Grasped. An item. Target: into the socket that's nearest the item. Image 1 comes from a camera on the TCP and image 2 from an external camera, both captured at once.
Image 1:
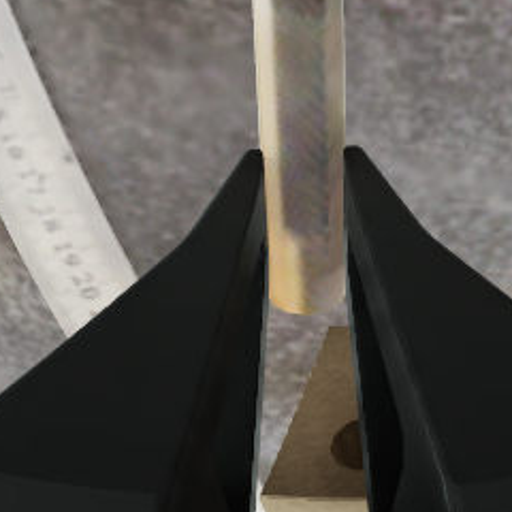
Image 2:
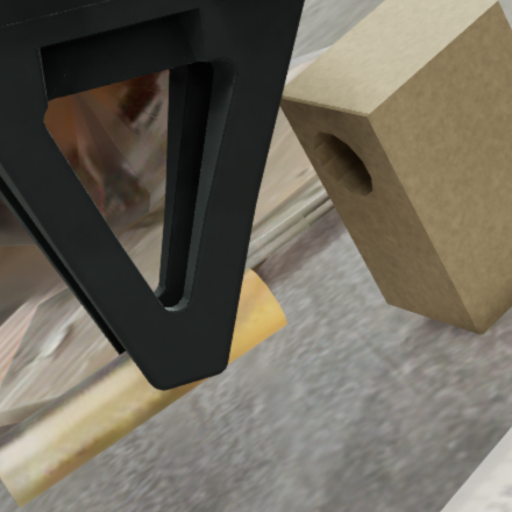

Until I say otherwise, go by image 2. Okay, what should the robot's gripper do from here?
Swing the item's back end 7 deg toward the bottom of the picture and 9 deg nearer to the camera, pivoting on its leading end. Move the item 9.4 mm toward the top of the picture and 3.0 mm further from the camera. Then slide it straight in.
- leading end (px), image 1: (307, 292)
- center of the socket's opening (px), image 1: (373, 441)
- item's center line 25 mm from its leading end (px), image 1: (302, 170)
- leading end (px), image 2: (266, 296)
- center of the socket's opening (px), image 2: (342, 163)
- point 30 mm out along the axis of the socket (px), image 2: (238, 256)
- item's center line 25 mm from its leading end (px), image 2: (161, 368)
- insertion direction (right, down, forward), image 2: [0.70, -0.63, 0.34]
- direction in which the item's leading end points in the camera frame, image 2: [0.81, -0.55, 0.18]
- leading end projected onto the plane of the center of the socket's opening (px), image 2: (378, 194)
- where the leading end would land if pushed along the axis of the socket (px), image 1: (342, 420)
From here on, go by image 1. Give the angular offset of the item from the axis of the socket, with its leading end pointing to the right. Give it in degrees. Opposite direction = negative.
-10
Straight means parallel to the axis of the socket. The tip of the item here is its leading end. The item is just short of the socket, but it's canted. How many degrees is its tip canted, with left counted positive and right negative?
+10°
